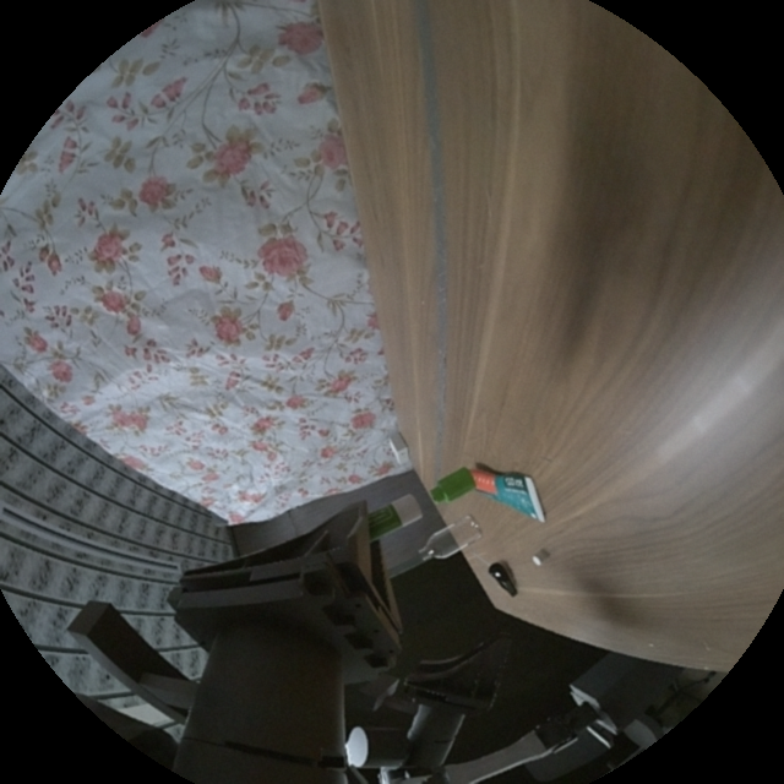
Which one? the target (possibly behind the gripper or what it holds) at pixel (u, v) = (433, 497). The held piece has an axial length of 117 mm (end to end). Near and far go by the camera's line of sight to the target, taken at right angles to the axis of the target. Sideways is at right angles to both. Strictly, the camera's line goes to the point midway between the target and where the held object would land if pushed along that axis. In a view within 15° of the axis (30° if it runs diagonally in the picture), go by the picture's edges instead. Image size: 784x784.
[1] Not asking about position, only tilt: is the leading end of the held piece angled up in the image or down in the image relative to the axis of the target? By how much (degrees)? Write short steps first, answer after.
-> Leading end at (416, 505)
20 mm back along its center line: (388, 519)
If it were straight, that would be at (388, 519)
The difference has a component of 0.1 px up in the image
At about 1.55 px/mm, that's 0.1 / 1.55 = 0.1 mm
Its rear end leans asin(0.1 / 20) = 0° that way
=> 0 degrees
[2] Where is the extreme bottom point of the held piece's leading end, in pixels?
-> (422, 517)
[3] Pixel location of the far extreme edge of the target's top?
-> (432, 498)
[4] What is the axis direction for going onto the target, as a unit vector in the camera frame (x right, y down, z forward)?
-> [0.89, -0.41, 0.17]
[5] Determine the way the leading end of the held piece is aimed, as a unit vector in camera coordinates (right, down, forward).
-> [0.89, -0.36, 0.27]
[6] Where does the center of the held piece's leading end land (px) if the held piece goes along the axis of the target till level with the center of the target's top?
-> (433, 496)
